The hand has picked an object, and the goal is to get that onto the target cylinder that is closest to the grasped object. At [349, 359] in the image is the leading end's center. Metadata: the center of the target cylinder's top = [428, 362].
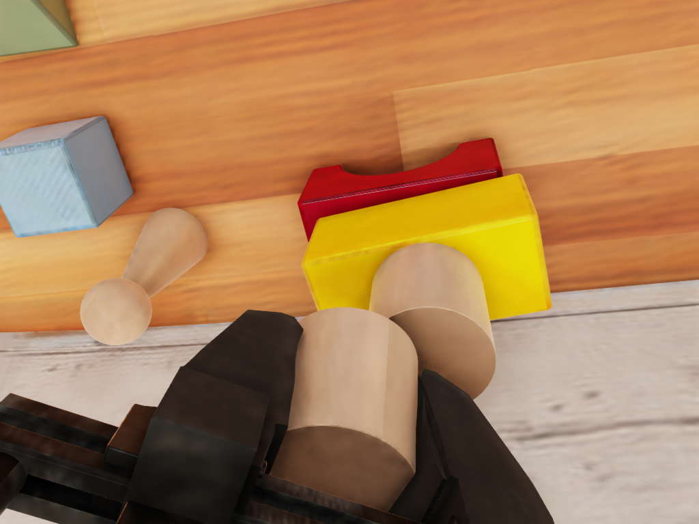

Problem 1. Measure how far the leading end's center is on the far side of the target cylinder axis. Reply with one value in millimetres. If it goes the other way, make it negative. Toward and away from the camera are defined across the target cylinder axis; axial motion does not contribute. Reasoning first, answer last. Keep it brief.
Leading end at [349, 359], target cylinder at [428, 362]
Gap along the axis ≈ 3.5 mm
Pushed straight on, it lands at [351, 349]
Its miss has a component of 5.5 px closer to the camera
Scale that way ≈ 3.72 px/mm
Offset = 5.5 / 3.72 = 1.5 mm
Answer: -1.5

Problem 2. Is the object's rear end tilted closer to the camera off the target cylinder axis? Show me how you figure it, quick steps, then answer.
If it were straight, the object would be seen about 38° from end-on
It's seen about 44° from end-on
Its rear end leans 44 - 38 = 6° farther from the camera, so its leading end points closer to the camera
Answer: No
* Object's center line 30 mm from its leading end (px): [332, 481]
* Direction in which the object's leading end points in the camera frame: [0.10, -0.56, 0.82]
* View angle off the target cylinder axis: 38°
